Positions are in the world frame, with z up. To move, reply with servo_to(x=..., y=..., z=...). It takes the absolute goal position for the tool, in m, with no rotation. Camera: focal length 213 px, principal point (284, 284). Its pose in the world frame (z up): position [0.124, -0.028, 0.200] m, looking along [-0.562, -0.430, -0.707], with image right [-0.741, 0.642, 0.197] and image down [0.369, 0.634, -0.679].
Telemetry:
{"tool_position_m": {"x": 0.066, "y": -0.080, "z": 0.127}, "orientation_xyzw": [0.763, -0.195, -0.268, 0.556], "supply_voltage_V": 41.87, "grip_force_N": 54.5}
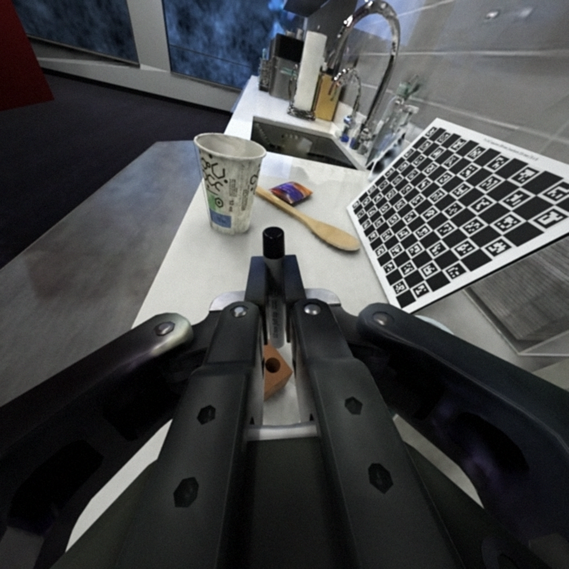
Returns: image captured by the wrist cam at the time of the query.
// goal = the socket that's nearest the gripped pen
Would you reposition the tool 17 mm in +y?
servo_to(x=0.066, y=-0.063, z=0.127)

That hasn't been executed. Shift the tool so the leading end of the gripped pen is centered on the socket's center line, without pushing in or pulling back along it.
servo_to(x=0.067, y=-0.076, z=0.127)
